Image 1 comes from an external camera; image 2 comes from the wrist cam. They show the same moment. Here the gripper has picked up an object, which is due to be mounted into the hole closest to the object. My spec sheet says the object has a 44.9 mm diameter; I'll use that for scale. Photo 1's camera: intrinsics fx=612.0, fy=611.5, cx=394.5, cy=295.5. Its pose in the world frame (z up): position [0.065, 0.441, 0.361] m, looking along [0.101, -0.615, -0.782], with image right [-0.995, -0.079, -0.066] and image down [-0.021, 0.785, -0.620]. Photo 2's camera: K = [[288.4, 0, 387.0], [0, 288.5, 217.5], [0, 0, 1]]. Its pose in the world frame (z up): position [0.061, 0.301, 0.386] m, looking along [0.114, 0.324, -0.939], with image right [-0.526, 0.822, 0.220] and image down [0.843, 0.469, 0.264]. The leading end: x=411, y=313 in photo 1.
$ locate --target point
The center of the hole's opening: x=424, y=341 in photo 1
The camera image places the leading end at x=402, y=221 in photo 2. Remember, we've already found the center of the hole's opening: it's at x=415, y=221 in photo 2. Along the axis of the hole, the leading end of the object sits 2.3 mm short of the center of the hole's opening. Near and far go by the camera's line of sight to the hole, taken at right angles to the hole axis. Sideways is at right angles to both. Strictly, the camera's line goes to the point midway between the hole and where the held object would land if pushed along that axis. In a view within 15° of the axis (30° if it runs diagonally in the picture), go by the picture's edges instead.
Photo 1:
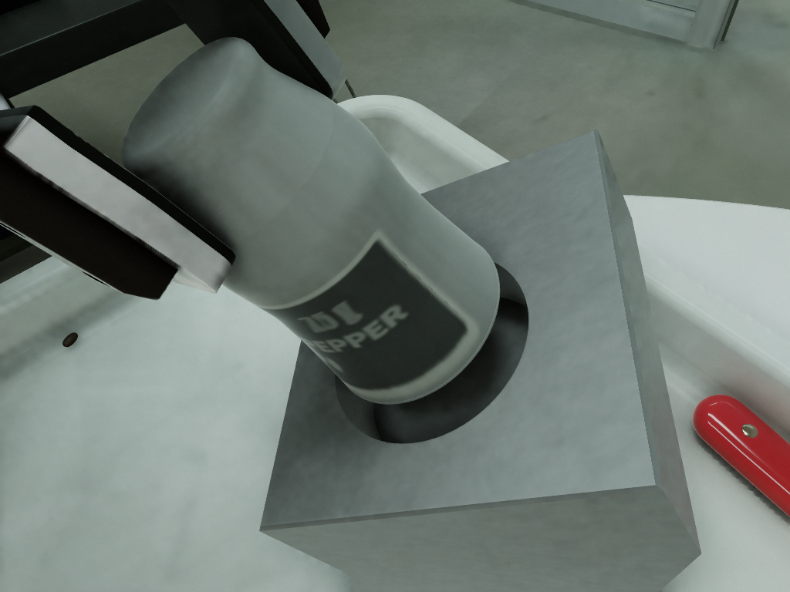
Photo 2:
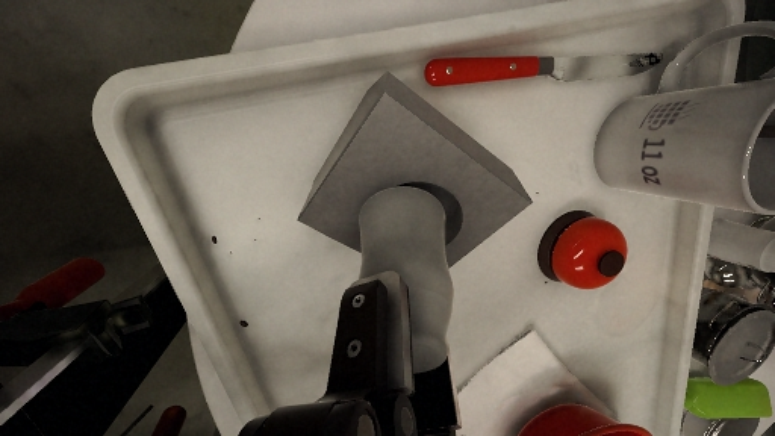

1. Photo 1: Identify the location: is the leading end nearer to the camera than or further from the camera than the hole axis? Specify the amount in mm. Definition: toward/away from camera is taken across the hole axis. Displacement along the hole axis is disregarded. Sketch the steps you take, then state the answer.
Photo 1: leading end at x=411, y=313, hole at x=424, y=341
Photo 2: leading end at x=402, y=221, hole at x=415, y=221
Let g be the gap along the axis, d the offset away from photo 1's camera, and s the offset to the right in photo 1
s ≈ 1.9 mm
In photo 1 it looks 6.9 mm out along the axis: 0.7 g + 0.72 d - 0.01 s = 6.9
In photo 2 it looks -7.2 mm across the axis (right is positive): -1.0 d + 0.09 s = -7.2
Solving: g = 2.3 mm, d = 7.4 mm
Final answer: further, 7.4 mm
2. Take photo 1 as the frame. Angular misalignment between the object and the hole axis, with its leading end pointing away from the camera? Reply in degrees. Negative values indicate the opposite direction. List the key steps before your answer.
Leading end at x=411, y=313
50 mm back along its center line: x=263, y=177
If it were straight, that would be at x=275, y=161
The difference has a component of 2.8 px nearer to the camera
At about 2.44 px/mm, that's 2.8 / 2.44 = 1.1 mm
Its rear end leans asin(1.1 / 50) = 1° that way, so its leading end points further from the camera
Final answer: 1
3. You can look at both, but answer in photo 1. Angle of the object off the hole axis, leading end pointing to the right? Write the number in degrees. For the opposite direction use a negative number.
4
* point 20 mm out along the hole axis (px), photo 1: x=378, y=291
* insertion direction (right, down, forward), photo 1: [0.50, 0.56, 0.66]
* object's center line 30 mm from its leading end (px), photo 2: x=403, y=267
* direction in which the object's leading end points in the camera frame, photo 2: [0.01, -0.66, 0.75]
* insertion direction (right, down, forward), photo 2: [0.04, -0.61, 0.79]
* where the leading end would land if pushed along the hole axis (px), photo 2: x=402, y=219
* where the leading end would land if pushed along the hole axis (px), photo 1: x=415, y=319
